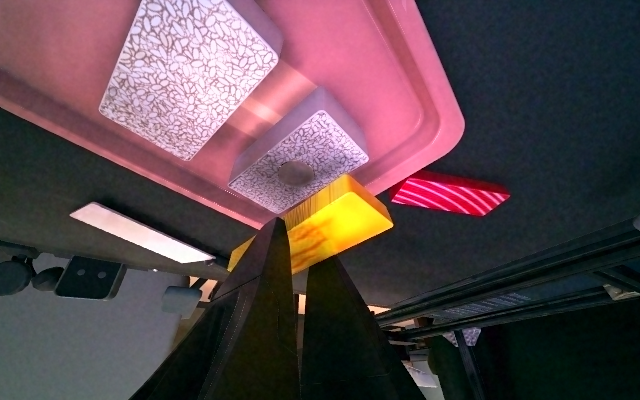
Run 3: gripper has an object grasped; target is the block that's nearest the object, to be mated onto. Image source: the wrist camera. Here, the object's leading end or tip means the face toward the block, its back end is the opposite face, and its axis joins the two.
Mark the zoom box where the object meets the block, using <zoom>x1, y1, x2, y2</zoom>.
<zoom>140, 0, 430, 290</zoom>
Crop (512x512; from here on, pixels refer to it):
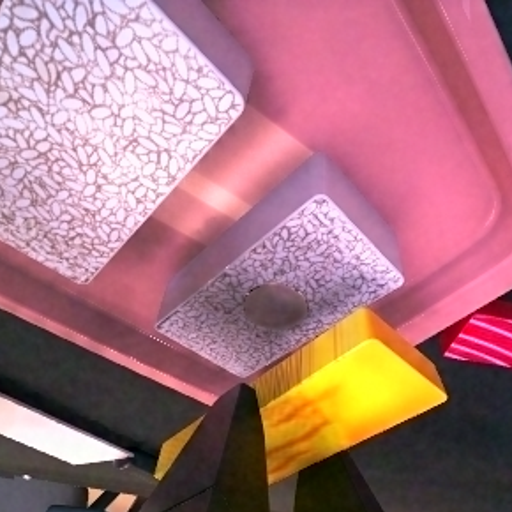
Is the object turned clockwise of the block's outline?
No.
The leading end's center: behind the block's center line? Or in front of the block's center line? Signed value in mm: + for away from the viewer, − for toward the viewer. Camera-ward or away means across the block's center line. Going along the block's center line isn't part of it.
+5.6
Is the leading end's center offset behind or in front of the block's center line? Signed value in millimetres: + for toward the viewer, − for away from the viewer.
-5.6
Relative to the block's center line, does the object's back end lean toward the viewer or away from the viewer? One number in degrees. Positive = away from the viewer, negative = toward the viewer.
-5
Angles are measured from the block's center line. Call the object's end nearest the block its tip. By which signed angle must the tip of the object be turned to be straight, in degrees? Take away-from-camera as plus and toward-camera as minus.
-5°
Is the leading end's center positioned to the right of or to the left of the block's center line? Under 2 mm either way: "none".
right
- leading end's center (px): [283, 408]
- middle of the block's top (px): [272, 308]
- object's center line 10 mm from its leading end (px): [280, 442]
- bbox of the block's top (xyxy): [148, 190, 411, 381]
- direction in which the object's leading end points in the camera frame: [0.00, -0.73, 0.68]
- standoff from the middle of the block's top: 29.7 mm
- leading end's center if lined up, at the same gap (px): [265, 395]
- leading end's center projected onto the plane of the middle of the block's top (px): [287, 322]
